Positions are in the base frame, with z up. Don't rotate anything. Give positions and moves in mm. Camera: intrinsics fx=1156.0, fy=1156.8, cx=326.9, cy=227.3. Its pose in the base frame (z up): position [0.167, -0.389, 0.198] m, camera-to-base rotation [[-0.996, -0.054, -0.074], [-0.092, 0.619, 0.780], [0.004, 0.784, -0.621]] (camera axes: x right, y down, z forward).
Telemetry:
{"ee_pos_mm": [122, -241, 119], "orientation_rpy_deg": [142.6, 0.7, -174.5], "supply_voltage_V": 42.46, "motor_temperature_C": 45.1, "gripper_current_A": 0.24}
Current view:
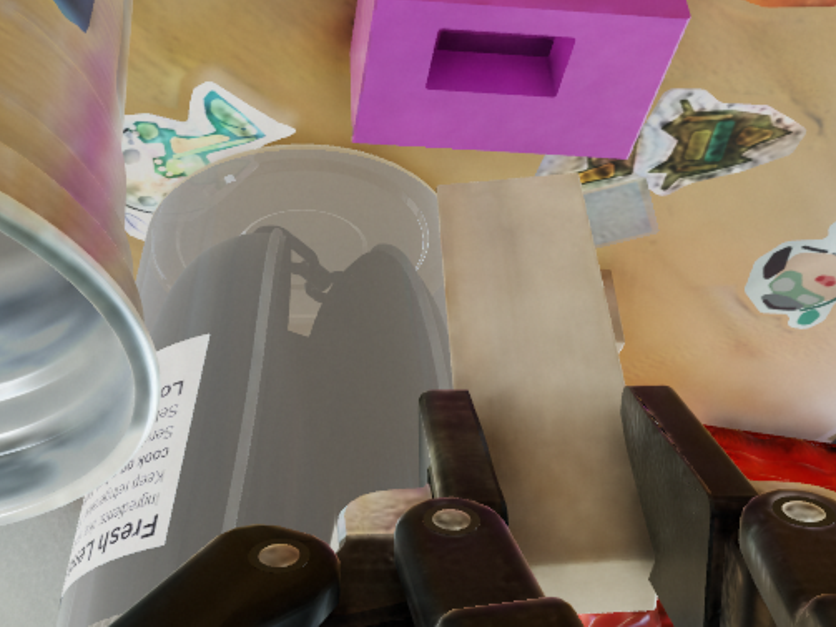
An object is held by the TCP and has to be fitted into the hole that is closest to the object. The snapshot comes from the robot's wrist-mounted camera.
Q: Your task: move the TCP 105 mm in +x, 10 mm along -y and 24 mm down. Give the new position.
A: [227, -251, 95]
